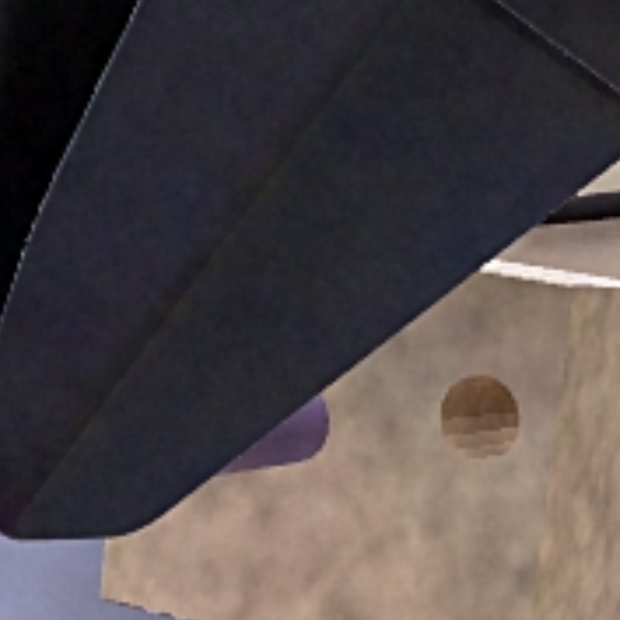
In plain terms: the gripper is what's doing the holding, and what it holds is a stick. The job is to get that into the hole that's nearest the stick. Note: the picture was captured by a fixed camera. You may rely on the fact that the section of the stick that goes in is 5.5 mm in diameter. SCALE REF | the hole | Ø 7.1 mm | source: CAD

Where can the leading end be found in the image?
(300, 418)
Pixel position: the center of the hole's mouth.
(479, 418)
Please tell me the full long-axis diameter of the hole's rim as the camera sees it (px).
89
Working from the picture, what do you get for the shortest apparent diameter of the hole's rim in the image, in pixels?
78
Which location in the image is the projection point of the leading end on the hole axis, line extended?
(288, 441)
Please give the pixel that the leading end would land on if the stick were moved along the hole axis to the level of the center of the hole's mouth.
(489, 401)
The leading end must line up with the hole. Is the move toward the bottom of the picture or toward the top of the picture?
Down
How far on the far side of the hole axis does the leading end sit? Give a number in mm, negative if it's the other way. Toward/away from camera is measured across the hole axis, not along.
-1.1
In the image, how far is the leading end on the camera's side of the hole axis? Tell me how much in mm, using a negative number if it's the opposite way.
1.1
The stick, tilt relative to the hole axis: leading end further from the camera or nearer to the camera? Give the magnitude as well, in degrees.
2 degrees nearer
